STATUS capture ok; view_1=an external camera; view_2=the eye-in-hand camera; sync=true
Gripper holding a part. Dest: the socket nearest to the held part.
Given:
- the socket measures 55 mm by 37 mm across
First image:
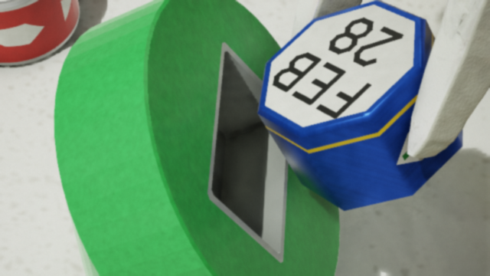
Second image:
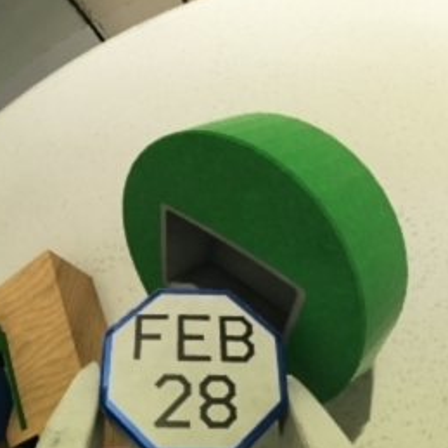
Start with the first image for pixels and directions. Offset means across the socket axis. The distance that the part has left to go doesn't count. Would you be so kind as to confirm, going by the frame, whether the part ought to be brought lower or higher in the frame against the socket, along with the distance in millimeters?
Lower, 4.4 mm

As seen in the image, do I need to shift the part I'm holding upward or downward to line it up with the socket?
downward

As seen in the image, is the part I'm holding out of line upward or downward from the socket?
upward

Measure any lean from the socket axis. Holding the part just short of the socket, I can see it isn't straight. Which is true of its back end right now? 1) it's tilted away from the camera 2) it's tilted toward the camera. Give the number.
1

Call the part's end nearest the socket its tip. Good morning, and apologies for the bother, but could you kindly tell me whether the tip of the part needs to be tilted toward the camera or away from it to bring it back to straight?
Away

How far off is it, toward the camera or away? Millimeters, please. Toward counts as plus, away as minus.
-19.3 mm

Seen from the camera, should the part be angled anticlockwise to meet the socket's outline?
Yes

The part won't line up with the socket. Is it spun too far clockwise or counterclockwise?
It's spun 7.4° too far clockwise.

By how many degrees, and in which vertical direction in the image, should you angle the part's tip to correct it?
4.8° down

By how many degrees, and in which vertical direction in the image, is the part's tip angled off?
4.8° up

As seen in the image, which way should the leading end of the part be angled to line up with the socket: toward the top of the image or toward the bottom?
bottom
